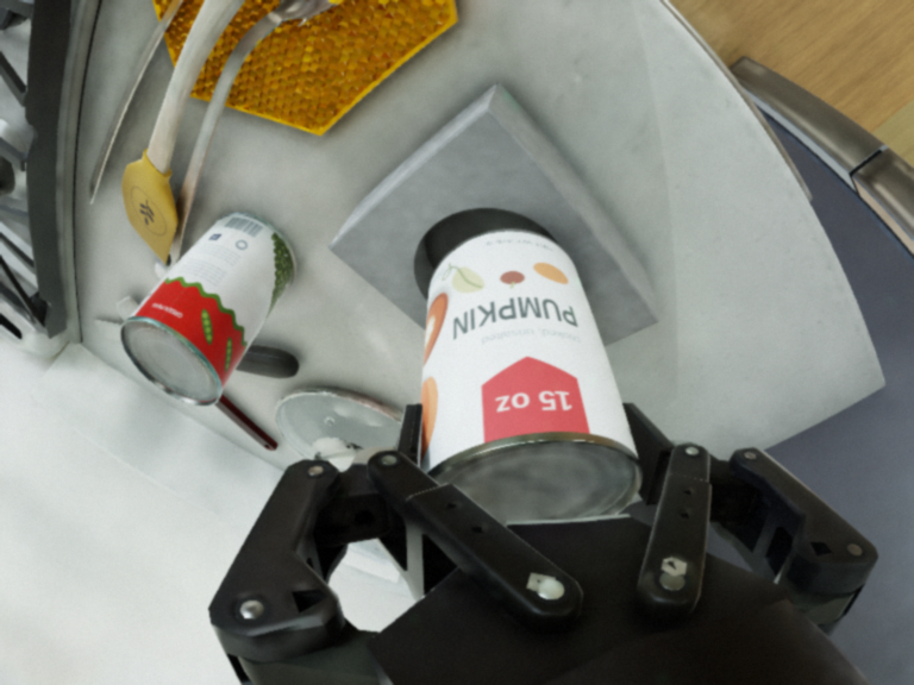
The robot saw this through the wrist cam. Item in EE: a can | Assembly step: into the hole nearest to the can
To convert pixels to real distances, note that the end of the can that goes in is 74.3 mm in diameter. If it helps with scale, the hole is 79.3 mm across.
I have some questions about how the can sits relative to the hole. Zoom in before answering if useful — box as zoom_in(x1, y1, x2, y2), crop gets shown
zoom_in(330, 80, 770, 520)
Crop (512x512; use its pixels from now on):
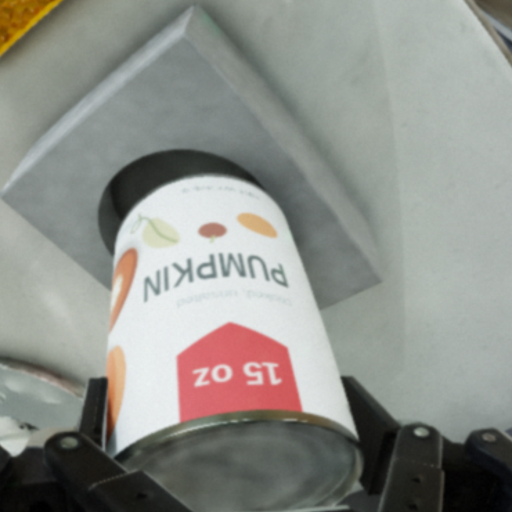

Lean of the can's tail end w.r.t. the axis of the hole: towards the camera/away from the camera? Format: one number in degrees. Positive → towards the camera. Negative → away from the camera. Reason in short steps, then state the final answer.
Leading end at (202, 249)
50 mm back along its center line: (214, 334)
If it were straight, that would be at (189, 338)
The difference has a component of 6.6 px towards the camera
At about 1.87 px/mm, that's 6.6 / 1.87 = 3.5 mm
Its tail end leans asin(3.5 / 50) = 4° that way, so its leading end points away from the camera
Final answer: 4

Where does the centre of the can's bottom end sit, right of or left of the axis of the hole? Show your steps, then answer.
Leading end at (202, 249), hole at (185, 228)
Gap along the axis ≈ 10.8 mm
Pushed straight in, it lands at (204, 233)
Its miss has a component of 19.7 px right
Scale that way ≈ 2.29 px/mm
Offset = 19.7 / 2.29 = 8.6 mm
Final answer: Right

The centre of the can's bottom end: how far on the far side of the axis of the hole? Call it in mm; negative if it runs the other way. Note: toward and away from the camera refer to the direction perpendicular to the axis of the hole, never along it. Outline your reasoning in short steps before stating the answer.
Leading end at (202, 249), hole at (185, 228)
Gap along the axis ≈ 10.8 mm
Pushed straight in, it lands at (204, 233)
Its miss has a component of 1.8 px away from the camera
Scale that way ≈ 1.81 px/mm
Offset = 1.8 / 1.81 = 1.0 mm
Final answer: 1.0
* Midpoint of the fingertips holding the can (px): (219, 395)
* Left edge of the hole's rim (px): (96, 214)
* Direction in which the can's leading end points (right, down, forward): [-0.01, -0.68, 0.74]
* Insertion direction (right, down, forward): [0.17, -0.71, 0.69]
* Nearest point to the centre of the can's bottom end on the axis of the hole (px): (182, 243)
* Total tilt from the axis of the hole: 11°
